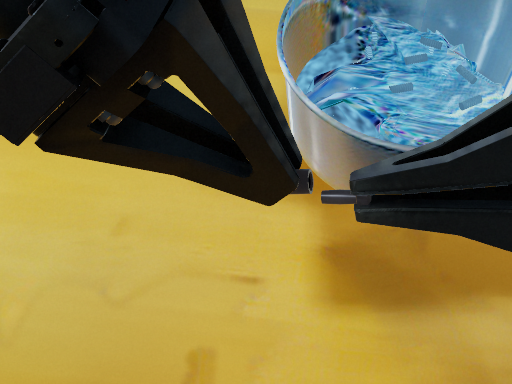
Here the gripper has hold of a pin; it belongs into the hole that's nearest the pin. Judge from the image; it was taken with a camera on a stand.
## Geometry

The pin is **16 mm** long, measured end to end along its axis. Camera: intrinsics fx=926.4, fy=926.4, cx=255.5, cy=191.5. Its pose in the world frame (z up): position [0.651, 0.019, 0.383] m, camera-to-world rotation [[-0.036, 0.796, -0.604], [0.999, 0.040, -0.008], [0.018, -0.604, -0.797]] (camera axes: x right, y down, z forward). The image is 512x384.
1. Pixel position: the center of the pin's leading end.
(322, 197)
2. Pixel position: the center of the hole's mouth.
(310, 181)
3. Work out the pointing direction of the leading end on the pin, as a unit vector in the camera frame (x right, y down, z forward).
[-0.94, 0.01, 0.35]
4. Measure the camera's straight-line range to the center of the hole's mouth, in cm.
31.2 cm
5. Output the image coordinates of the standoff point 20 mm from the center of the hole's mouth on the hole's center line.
(369, 179)
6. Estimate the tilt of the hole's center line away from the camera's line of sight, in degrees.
76.6°
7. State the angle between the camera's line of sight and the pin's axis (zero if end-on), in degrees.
73.8°
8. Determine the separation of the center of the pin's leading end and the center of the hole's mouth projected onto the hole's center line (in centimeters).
0.35 cm
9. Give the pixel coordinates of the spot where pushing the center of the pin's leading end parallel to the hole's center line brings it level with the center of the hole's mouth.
(312, 197)
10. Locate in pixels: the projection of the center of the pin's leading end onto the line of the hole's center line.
(320, 181)
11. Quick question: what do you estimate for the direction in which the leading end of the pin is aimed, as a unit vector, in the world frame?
[-0.17, -0.94, -0.30]
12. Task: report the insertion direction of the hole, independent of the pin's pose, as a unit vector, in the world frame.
[-0.12, -0.96, -0.26]
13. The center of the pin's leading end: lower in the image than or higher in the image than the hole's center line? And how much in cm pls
lower, 0.54 cm
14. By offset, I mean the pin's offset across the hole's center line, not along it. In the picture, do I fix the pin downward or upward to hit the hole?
Fix it upward in the picture.
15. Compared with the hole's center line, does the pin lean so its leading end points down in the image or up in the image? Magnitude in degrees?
up, 0.9°
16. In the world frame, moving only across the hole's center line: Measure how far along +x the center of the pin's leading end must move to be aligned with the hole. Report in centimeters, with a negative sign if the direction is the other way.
-0.29
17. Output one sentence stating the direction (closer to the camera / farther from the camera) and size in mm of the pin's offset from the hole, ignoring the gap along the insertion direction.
The pin is 2.4 mm farther from the camera.
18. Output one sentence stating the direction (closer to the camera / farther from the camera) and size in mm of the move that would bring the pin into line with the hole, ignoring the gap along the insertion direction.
Move it 2.4 mm closer to the camera.
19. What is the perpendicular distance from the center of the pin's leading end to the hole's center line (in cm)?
0.59 cm
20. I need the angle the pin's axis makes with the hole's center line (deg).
3.6°
